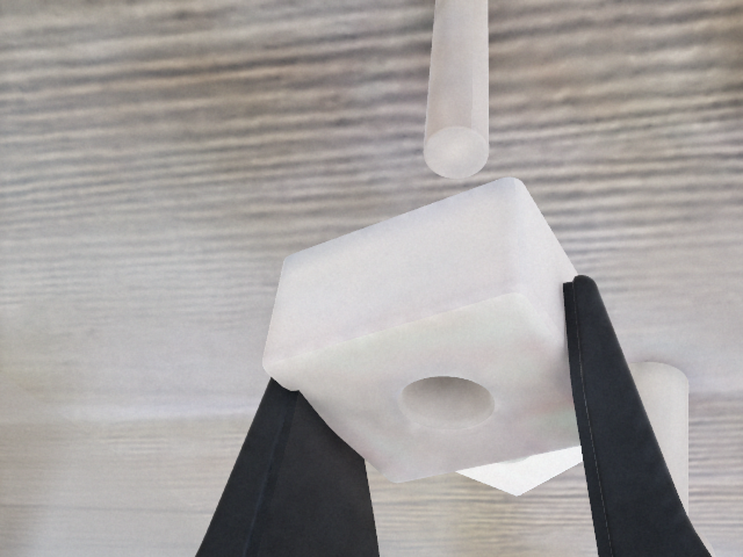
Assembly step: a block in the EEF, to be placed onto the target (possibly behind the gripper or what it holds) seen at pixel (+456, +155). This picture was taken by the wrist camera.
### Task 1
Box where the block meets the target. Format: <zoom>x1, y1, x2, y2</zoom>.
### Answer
<zoom>210, 90, 650, 530</zoom>
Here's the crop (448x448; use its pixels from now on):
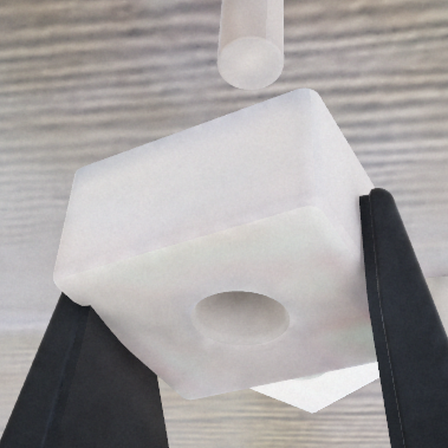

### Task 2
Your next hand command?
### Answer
Shift the block 5.3 mm toward the viewer. Then push it straight on.

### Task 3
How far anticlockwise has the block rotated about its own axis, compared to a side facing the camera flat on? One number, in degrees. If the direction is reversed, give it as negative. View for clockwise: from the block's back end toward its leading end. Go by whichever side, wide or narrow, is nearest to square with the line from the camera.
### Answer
28

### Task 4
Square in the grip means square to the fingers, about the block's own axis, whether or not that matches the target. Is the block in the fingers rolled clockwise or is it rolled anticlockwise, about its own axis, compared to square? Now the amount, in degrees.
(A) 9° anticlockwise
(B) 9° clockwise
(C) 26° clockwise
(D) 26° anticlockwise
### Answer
A
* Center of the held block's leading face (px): (242, 207)
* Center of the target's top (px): (250, 65)
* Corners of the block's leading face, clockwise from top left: (69, 170), (313, 79), (408, 242), (192, 299)
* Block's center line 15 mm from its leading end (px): (240, 314)
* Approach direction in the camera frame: [0.10, -0.74, 0.67]
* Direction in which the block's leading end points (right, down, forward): [0.08, -0.75, 0.66]
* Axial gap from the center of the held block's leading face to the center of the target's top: 19.8 mm
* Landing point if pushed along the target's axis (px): (247, 97)
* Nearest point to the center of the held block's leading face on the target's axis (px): (246, 176)
